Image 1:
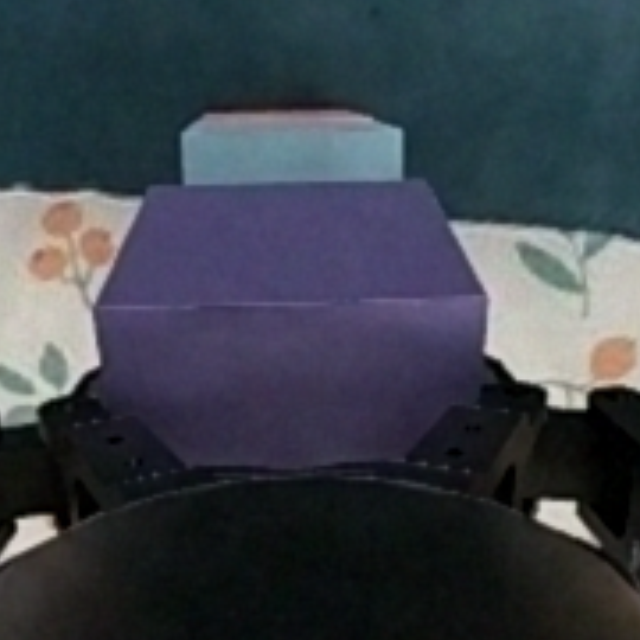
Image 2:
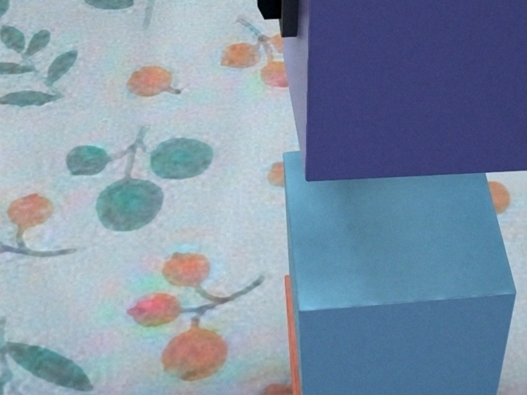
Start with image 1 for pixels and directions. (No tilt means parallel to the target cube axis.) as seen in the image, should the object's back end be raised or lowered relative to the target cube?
it should be raised.
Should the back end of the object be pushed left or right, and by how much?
Right, 3°
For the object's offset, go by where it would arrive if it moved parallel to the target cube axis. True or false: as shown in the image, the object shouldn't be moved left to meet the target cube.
True
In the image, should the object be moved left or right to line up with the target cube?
Right
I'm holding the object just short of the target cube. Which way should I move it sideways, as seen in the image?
Right.
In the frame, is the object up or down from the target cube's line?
It's down from the line in the frame.
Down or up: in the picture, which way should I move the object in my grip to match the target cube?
up
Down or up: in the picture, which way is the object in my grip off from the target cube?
down
